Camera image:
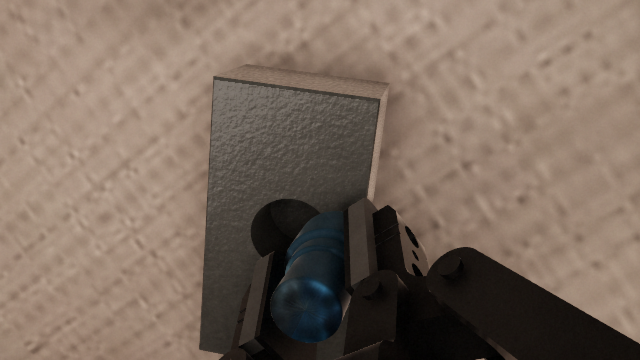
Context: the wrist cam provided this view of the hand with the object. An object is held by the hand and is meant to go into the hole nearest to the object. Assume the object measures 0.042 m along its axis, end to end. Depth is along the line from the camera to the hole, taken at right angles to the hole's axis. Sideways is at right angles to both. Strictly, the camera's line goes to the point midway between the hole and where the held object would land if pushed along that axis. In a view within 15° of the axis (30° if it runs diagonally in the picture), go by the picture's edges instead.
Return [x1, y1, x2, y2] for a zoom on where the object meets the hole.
[190, 40, 510, 360]
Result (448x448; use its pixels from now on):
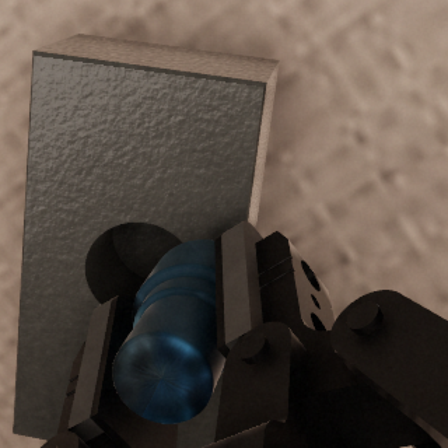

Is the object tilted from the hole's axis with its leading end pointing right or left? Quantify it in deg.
Right, 1°

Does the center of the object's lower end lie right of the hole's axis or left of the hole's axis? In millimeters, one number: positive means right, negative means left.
15.2

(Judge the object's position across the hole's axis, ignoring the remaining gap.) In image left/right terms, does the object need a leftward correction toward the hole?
Yes

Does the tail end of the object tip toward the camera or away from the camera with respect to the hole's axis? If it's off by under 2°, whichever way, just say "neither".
neither

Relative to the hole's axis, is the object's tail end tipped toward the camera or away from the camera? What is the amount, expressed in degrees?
Toward, 1°

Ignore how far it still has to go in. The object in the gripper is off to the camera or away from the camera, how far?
To the camera, 9.2 mm.

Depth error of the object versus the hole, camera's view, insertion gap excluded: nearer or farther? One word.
nearer

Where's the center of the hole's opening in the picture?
(140, 273)

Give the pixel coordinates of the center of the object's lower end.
(208, 290)

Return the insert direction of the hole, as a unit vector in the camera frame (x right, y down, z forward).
[0.18, -0.28, 0.94]

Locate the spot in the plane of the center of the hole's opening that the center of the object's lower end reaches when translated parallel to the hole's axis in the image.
(216, 271)

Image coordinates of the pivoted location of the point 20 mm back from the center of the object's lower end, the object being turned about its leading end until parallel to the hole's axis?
(192, 331)
